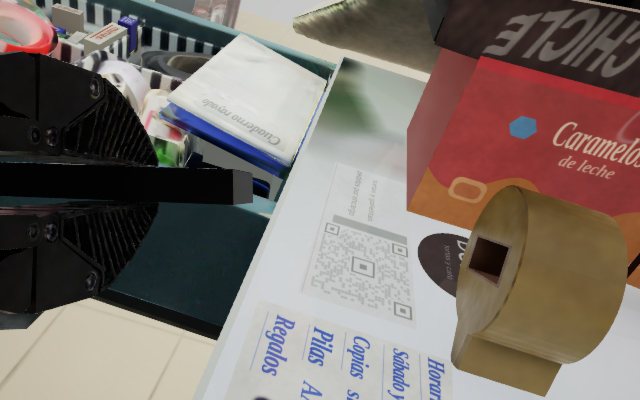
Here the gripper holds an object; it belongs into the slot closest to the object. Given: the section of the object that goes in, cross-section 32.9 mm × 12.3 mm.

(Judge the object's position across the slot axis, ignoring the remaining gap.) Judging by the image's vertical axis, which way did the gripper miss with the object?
Down

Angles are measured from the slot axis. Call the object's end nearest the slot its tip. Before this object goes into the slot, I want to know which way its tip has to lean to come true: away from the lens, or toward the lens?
Away from the lens

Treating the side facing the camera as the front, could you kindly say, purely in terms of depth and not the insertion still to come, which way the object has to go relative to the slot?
Toward the back

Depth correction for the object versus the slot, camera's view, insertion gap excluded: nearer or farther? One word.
farther

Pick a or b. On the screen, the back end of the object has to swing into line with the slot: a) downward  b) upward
b

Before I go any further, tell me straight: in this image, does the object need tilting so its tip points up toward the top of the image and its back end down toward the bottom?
No
